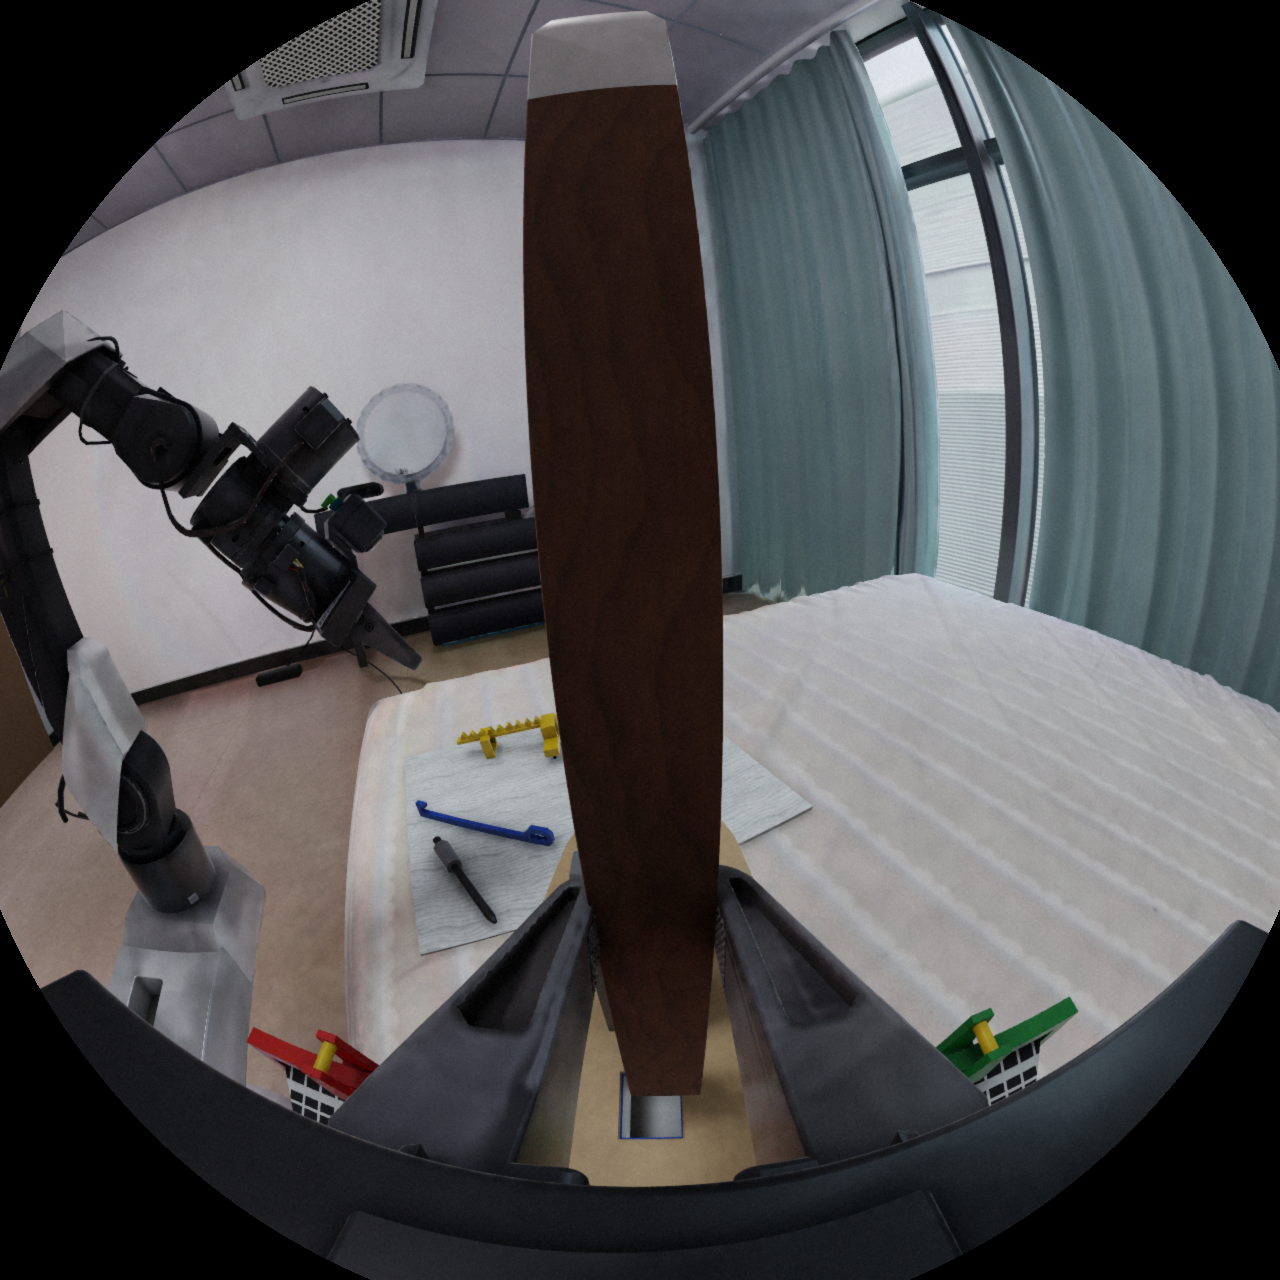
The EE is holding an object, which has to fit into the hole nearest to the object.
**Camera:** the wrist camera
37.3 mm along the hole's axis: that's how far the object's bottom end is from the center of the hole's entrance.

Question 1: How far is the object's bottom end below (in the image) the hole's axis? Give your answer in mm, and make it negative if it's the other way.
-4.7
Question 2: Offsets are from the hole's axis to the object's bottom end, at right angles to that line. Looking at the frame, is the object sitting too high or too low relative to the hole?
Too high
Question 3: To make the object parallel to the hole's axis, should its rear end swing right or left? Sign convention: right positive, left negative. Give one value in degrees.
-1
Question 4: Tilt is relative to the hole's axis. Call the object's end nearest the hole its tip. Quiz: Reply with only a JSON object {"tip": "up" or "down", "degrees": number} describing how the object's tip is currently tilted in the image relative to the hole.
{"tip": "down", "degrees": 5}
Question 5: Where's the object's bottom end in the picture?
(666, 1069)
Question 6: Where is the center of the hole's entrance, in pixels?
(651, 1105)
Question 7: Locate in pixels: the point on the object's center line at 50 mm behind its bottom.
(661, 1003)
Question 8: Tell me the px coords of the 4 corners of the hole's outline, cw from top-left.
(620, 1071), (681, 1070), (684, 1138), (618, 1139)
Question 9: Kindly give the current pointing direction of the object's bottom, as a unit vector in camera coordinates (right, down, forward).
[0.06, 0.96, 0.29]
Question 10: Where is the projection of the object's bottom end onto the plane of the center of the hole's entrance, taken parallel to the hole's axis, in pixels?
(669, 1094)
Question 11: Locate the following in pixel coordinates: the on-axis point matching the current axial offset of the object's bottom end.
(644, 1082)
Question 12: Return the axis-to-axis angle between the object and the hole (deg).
5°
